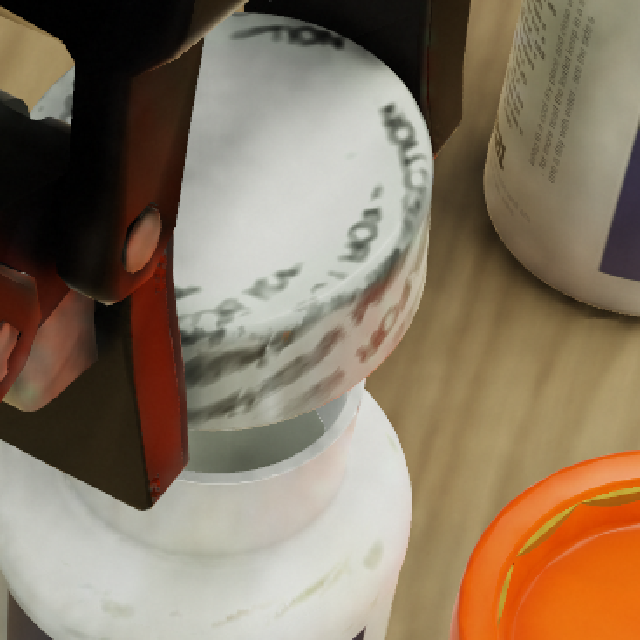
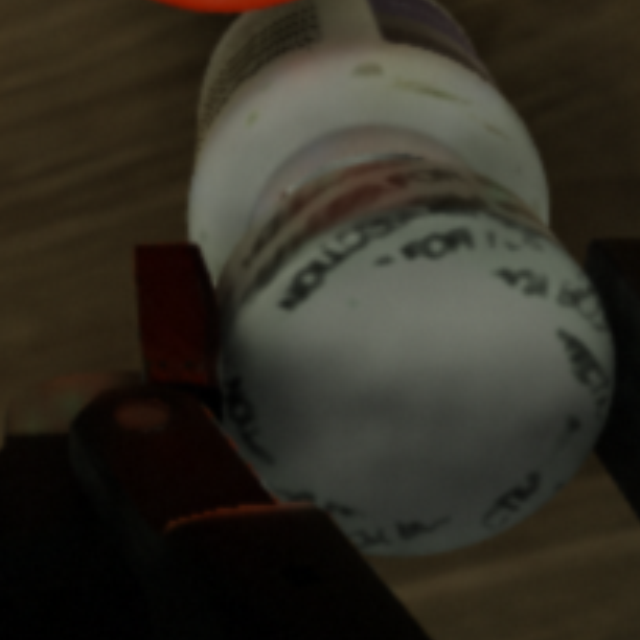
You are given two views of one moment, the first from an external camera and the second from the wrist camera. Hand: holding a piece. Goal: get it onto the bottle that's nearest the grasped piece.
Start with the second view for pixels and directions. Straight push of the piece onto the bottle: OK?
No. Tilt the piece's back end 4.6 degrees left and 6.1 degrees to the near side, pivoting on its leading end. Then push it straight on.
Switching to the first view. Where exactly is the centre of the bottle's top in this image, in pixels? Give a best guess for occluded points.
[211, 361]
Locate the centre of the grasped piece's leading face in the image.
[223, 280]
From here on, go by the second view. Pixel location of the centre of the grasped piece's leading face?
[386, 319]
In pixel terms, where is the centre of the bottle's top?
[379, 282]
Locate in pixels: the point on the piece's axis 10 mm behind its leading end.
[405, 363]
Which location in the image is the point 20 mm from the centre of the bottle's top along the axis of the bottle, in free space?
[395, 350]
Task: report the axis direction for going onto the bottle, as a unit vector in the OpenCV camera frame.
[0.11, -0.33, 0.94]
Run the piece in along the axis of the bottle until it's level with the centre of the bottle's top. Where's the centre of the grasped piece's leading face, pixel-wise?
[377, 280]
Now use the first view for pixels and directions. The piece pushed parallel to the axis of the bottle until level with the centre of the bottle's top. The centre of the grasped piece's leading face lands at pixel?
[214, 361]
